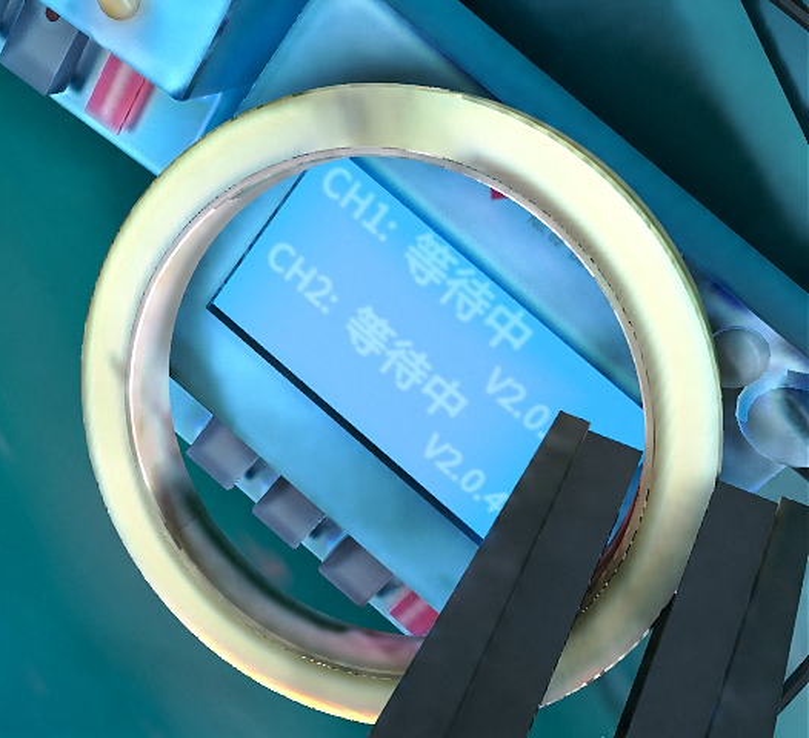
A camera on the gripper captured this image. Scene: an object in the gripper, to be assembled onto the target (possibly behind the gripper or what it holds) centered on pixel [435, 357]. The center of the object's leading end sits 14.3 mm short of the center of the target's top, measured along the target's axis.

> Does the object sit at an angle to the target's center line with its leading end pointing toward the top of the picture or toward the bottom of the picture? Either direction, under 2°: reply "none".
Down
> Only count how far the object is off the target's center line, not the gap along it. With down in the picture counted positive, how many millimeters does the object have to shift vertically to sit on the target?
-3.5 mm
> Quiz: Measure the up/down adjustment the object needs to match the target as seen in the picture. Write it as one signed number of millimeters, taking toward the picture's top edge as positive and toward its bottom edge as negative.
+3.5 mm
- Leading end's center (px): (389, 406)
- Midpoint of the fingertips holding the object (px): (659, 513)
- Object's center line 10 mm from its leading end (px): (370, 423)
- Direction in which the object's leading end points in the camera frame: [0.34, -0.22, 0.91]
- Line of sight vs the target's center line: 24°
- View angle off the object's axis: 22°
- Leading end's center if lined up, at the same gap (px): (411, 387)
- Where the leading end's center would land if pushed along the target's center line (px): (414, 374)
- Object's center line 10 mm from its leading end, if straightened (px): (369, 431)
